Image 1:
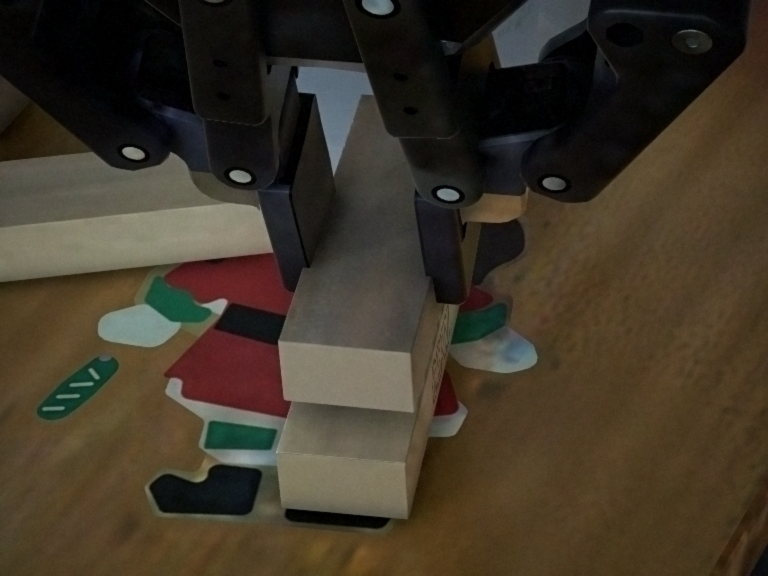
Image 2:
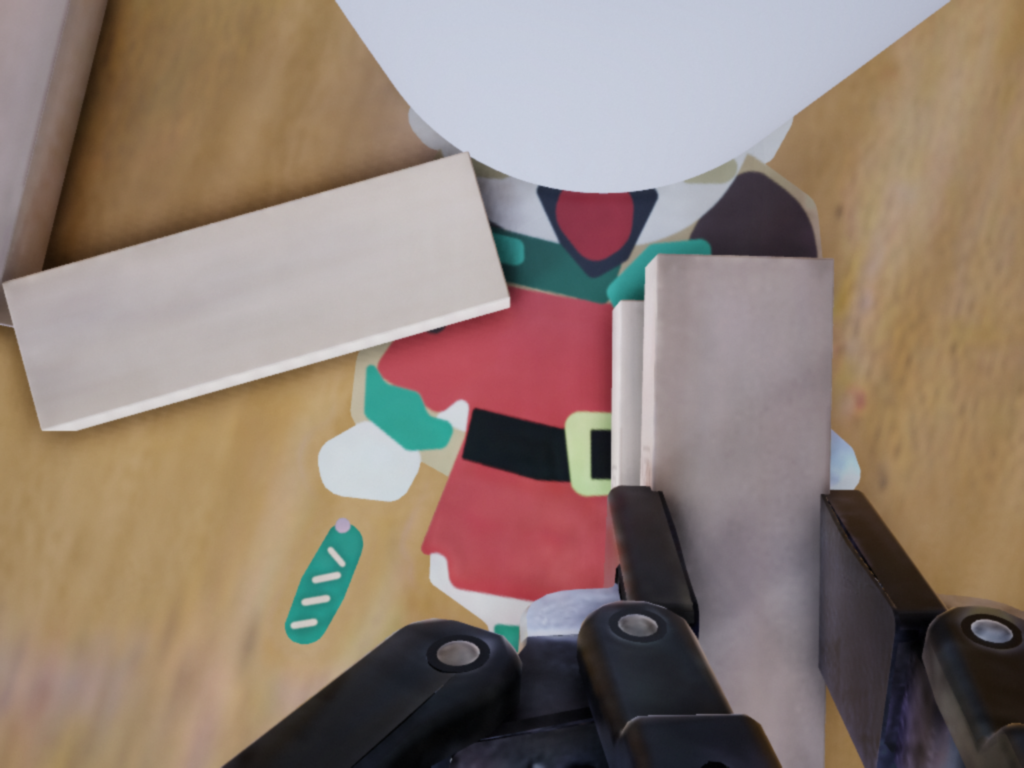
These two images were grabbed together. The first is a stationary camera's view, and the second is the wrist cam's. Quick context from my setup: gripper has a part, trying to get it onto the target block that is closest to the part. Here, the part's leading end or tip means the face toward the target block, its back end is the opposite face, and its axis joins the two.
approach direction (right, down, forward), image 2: [0.00, 0.04, 1.00]
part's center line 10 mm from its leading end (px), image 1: (385, 232)

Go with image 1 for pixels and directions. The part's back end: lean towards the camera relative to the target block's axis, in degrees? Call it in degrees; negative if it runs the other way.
1
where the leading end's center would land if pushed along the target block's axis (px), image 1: (390, 315)
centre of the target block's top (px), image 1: (377, 325)
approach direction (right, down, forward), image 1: [0.05, 0.78, 0.63]
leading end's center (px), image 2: (721, 529)
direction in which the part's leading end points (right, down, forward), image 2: [0.00, 0.02, 1.00]
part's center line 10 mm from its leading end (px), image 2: (734, 536)

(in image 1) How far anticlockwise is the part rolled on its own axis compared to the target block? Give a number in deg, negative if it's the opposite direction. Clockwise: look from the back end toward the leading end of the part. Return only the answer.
-1

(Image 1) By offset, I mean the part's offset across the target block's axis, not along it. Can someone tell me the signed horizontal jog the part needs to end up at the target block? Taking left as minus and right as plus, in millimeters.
-3 mm

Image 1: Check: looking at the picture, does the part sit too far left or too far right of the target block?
Too far right
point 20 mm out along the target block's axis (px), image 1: (371, 243)
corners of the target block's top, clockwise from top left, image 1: (351, 203), (469, 211), (406, 465), (272, 453)
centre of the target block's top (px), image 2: (695, 544)

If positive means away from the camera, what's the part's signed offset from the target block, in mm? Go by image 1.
+3 mm
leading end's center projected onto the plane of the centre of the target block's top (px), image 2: (709, 523)
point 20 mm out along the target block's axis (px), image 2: (718, 557)
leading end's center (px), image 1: (387, 273)

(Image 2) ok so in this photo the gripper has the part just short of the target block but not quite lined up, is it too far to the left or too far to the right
too far to the right
